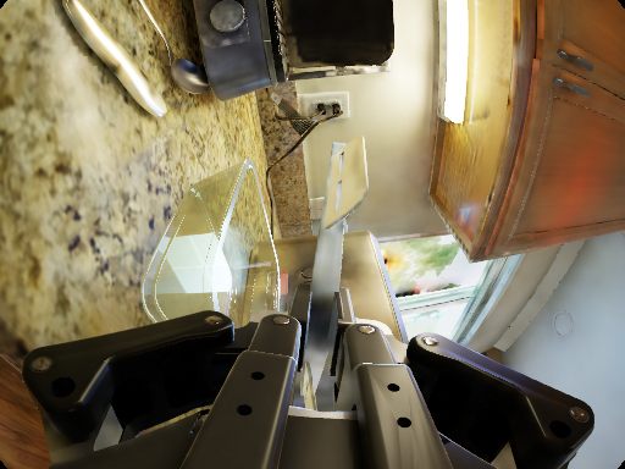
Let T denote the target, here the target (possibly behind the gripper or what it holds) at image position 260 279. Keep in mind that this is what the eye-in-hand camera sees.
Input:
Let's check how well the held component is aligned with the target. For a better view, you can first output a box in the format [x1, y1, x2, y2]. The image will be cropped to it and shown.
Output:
[90, 70, 470, 450]
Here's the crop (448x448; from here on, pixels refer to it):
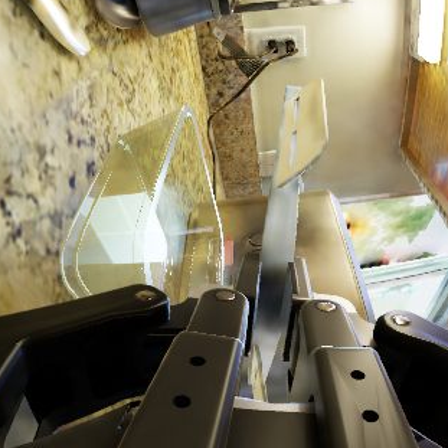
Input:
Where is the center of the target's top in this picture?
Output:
(201, 247)
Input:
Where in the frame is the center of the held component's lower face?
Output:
(267, 240)
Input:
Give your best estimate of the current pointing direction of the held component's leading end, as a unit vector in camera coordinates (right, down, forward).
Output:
[-0.99, -0.12, 0.05]
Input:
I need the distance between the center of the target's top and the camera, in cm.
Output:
22.3 cm
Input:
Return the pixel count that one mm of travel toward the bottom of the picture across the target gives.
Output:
1.4
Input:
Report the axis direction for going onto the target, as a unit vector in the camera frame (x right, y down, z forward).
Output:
[-0.99, 0.10, 0.01]
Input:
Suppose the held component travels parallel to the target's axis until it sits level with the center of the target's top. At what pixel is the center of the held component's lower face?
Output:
(201, 246)
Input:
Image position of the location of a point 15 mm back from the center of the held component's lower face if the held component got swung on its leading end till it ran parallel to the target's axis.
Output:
(288, 238)
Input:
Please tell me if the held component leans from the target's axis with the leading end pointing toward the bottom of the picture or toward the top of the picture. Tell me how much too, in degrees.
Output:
13° up
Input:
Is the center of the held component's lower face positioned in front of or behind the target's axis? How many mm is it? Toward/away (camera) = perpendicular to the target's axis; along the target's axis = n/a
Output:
Unclear from this view: probably between 2.0 mm in front and 17.0 mm behind. A closer look or another angle would help.
